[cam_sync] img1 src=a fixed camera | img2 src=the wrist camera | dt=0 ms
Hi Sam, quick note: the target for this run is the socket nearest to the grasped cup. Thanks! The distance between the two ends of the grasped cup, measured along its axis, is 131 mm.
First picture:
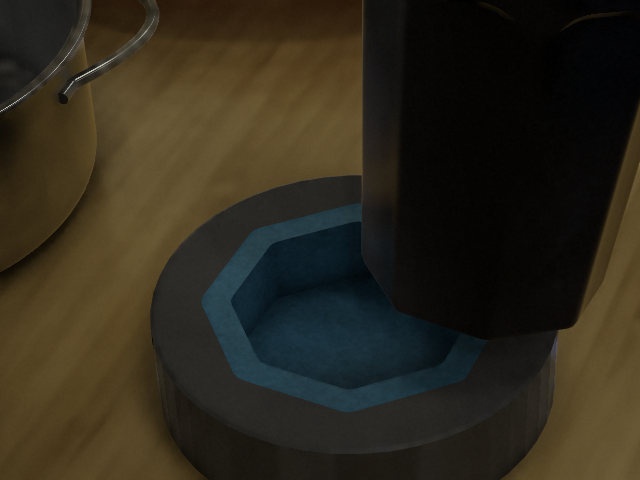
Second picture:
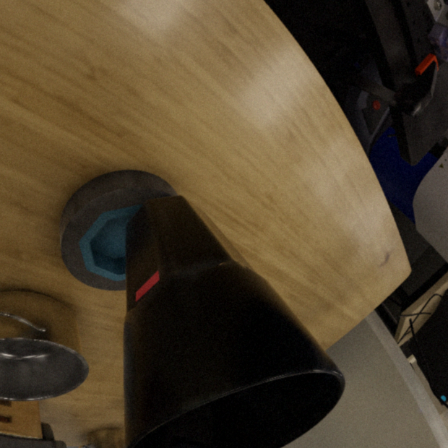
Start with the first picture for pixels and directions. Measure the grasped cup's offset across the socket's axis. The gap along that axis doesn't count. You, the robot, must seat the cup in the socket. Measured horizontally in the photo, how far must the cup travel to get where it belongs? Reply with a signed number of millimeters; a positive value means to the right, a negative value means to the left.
-29.0 mm

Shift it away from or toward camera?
Away

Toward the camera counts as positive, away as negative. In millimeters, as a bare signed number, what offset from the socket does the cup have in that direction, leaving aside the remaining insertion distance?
12.3

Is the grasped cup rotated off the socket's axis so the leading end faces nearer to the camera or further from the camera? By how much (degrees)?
Nearer, 8 degrees

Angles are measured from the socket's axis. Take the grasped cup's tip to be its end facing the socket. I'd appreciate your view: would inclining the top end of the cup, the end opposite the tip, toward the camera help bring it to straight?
Yes

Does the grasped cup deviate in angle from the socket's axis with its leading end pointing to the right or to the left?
Left

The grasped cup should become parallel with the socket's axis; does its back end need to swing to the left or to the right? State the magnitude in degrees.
Left, 6 degrees

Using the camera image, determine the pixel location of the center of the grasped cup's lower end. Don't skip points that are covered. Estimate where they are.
[482, 272]

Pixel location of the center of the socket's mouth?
[353, 301]

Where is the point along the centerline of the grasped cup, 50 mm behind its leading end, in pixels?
[513, 71]

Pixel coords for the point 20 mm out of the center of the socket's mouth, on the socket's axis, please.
[351, 236]

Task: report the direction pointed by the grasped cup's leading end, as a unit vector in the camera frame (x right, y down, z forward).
[-0.08, 0.84, 0.54]

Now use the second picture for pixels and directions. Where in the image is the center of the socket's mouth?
[129, 246]

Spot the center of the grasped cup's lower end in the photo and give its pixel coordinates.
[166, 232]

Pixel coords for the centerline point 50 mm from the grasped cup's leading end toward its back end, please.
[186, 284]

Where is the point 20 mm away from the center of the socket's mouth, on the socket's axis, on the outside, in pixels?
[135, 266]

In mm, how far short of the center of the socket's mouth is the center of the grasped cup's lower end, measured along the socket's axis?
19.8 mm

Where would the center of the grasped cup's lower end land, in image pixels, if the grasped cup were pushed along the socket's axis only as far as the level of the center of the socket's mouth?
[157, 214]

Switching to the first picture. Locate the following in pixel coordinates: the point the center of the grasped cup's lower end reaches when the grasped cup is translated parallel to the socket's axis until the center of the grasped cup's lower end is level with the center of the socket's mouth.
[480, 337]

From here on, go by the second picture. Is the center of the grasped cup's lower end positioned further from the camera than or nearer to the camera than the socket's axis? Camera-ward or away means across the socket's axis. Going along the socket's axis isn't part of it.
Nearer

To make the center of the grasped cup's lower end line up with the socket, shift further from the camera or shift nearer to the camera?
Further
